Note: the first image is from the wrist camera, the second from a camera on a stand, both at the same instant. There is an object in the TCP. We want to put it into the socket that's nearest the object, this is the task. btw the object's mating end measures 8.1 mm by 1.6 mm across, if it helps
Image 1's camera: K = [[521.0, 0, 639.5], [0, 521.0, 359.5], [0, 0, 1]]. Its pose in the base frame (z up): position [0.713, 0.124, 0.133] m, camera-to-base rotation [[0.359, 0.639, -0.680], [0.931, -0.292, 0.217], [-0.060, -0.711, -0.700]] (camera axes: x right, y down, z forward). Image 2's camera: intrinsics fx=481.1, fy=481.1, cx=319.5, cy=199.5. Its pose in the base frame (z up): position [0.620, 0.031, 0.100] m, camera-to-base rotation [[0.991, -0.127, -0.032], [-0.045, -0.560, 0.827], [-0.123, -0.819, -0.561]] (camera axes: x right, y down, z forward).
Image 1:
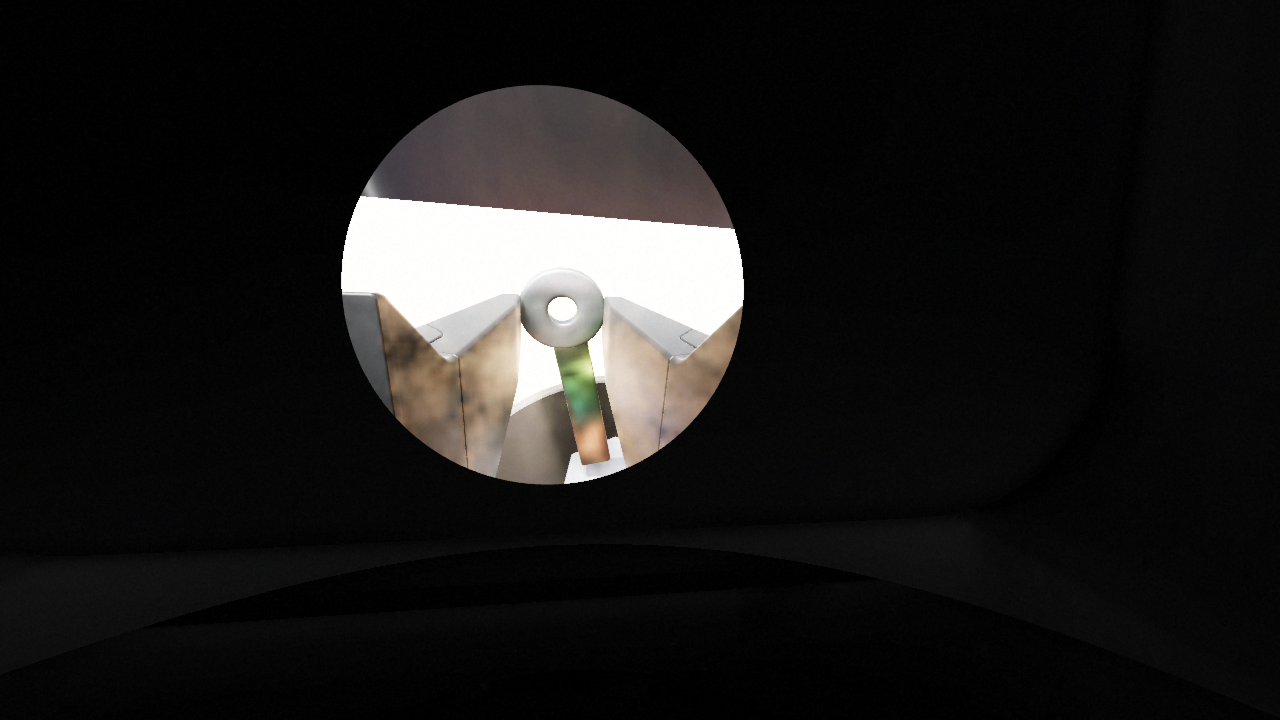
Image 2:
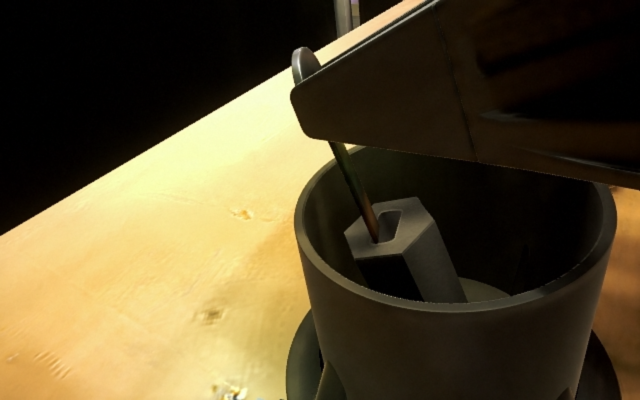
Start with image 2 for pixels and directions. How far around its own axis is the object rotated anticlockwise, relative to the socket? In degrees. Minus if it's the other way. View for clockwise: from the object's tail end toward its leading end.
10

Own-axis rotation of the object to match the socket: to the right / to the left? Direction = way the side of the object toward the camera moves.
left

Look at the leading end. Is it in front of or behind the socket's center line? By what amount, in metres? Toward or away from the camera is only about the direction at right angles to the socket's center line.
0.0029 m in front

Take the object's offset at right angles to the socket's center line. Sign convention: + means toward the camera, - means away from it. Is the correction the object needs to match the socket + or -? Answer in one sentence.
The correction is -.

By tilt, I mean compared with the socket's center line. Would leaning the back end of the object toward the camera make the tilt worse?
Yes

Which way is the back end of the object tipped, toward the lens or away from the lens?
Toward the lens
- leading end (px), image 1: (596, 462)
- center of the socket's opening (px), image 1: (611, 466)
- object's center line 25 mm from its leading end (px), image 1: (579, 385)
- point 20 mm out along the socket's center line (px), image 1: (599, 403)
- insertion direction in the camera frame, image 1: [0.12, 0.89, 0.45]
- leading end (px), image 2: (377, 235)
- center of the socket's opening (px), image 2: (386, 226)
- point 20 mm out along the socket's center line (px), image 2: (359, 170)
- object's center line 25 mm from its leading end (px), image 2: (346, 162)
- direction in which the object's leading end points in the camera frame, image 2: [0.38, 0.77, 0.51]
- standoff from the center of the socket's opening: 0.0005 m
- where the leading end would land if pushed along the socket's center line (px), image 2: (378, 236)
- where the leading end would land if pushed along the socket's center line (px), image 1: (596, 464)
